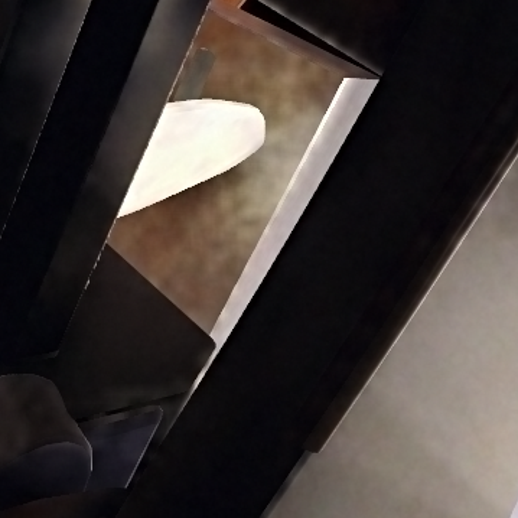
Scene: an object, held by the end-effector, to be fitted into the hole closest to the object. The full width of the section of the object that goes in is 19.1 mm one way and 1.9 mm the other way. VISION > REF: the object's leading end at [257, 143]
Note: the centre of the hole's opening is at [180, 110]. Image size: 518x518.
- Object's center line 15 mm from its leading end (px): [203, 151]
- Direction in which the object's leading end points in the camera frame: [0.66, -0.11, 0.75]
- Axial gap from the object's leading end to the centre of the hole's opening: 1.1 mm
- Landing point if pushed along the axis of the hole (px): [259, 143]
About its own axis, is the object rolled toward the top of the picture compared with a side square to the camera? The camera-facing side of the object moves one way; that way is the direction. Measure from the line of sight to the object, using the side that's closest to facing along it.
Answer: Yes
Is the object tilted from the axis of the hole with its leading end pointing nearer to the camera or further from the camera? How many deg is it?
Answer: 12° nearer
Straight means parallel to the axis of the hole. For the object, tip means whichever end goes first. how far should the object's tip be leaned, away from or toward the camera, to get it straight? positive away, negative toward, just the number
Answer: +12°
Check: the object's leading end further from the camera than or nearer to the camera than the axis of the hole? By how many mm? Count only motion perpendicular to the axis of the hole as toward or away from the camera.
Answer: 12.8 mm nearer
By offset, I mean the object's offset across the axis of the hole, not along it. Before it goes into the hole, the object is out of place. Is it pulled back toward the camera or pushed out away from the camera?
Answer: Pulled back
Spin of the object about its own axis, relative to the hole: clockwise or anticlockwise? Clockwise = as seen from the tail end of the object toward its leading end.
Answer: Clockwise
